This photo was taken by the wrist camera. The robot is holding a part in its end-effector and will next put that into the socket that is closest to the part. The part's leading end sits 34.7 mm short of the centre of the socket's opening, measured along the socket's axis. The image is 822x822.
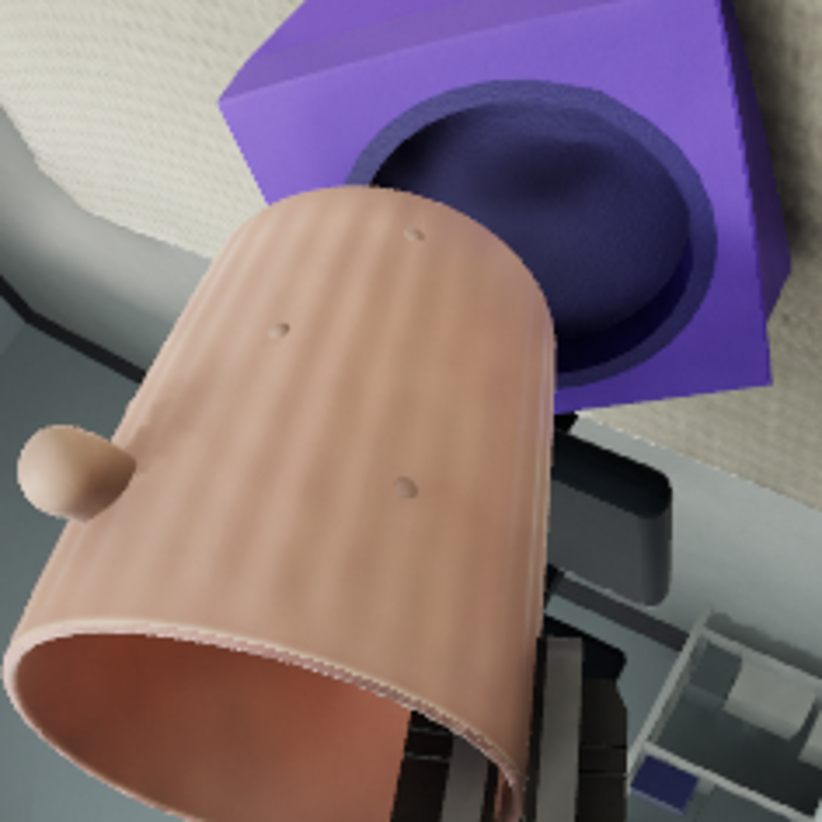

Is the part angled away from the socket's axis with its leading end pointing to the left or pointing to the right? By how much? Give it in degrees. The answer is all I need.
Right, 0.8 degrees

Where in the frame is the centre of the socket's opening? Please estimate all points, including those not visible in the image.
(524, 251)

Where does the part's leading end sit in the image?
(377, 333)

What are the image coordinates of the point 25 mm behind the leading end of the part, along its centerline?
(352, 418)

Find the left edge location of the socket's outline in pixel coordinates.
(356, 219)

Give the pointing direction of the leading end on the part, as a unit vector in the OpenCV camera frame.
[0.13, -0.69, 0.71]

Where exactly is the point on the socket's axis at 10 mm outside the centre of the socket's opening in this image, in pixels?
(521, 277)

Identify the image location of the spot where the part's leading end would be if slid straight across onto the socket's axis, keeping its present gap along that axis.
(513, 350)

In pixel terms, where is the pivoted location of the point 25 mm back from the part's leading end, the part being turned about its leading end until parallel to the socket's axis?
(354, 420)

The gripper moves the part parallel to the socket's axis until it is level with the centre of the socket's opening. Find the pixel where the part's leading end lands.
(404, 238)
